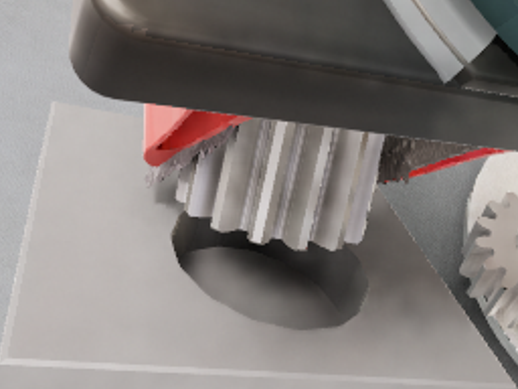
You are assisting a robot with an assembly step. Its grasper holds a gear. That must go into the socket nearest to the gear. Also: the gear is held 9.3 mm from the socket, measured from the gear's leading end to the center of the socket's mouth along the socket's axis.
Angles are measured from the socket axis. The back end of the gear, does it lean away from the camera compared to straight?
Yes

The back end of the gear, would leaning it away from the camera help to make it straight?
No

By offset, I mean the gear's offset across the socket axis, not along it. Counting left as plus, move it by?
-3.7 mm

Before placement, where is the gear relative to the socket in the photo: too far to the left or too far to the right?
It's too far to the left.

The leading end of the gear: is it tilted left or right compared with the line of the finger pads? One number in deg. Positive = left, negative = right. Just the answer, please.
+0.2

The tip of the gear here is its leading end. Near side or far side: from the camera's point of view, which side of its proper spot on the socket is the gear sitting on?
Far side

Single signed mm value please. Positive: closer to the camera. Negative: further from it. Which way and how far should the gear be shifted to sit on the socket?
1.5

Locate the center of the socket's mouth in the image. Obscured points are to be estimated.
[272, 255]

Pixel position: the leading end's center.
[270, 211]

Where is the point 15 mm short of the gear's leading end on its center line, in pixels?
[284, 146]

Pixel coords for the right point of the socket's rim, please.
[369, 292]

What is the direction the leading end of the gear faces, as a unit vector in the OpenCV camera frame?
[-0.21, 0.97, 0.14]

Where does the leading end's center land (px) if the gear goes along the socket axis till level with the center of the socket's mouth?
[258, 245]

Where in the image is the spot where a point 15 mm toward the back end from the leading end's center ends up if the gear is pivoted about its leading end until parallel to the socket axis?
[291, 153]
